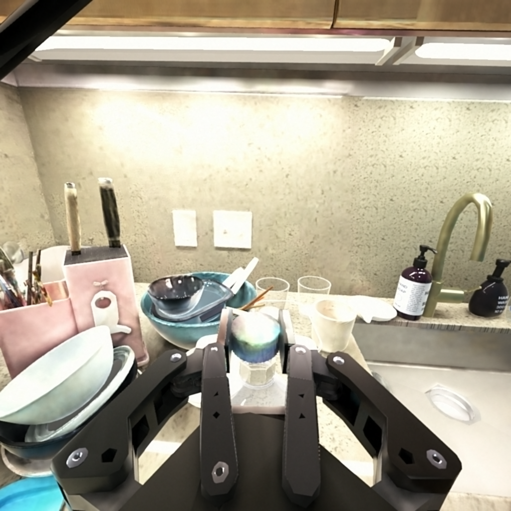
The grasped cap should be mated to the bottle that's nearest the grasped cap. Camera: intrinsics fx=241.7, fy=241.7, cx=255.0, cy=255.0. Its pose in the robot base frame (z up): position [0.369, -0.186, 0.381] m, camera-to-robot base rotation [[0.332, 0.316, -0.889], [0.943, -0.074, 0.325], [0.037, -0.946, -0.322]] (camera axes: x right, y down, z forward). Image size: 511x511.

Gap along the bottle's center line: 0.0184 m
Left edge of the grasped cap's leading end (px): [230, 342]
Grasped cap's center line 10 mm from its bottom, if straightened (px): [255, 331]
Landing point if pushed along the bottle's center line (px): [254, 365]
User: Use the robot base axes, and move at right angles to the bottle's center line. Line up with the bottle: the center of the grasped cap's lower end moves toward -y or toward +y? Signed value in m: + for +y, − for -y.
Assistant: 0.0052
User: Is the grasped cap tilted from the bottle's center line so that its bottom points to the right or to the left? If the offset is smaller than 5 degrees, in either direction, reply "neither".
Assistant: neither
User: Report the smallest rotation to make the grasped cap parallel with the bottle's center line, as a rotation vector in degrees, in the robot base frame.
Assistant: [-1, -4, 0]
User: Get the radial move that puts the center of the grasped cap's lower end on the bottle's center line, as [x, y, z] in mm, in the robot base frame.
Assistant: [-7.9, 5.2, 0.0]
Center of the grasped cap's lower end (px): [255, 344]
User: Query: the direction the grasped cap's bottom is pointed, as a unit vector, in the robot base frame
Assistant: [-0.07, 0.02, -1.00]
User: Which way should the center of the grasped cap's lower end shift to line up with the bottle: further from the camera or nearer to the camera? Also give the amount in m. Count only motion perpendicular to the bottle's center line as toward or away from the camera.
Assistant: 0.0092 m further
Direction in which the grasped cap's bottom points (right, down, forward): [-0.04, 0.92, 0.39]
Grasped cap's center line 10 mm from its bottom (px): [255, 332]
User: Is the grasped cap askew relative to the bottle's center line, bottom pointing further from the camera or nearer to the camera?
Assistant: Further
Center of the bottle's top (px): [257, 356]
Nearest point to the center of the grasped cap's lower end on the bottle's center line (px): [258, 335]
